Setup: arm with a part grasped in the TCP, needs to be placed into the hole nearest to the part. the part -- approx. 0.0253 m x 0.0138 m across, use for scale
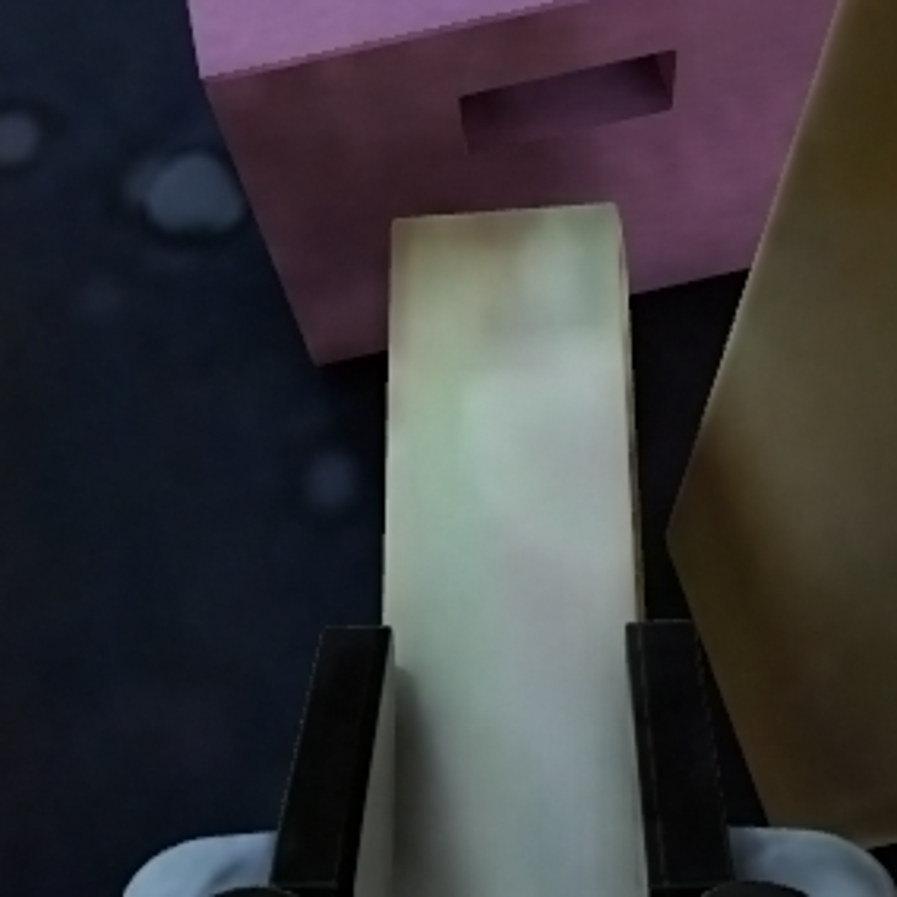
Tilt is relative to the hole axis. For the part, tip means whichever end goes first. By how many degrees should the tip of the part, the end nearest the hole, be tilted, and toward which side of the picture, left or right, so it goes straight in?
12° to the left
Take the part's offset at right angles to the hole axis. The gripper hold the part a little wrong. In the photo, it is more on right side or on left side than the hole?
Left side
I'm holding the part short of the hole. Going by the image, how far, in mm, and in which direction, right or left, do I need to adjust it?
10.5 mm, right
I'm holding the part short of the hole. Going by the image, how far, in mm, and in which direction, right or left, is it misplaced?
10.5 mm, left
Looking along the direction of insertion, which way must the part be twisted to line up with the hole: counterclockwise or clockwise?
clockwise
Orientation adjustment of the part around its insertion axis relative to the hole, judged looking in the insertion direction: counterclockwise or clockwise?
clockwise
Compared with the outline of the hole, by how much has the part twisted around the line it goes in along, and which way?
Anticlockwise, 5°.
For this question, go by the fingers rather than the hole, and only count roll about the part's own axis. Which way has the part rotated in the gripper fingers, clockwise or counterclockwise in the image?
Counterclockwise
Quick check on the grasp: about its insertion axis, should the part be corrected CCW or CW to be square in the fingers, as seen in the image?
CW
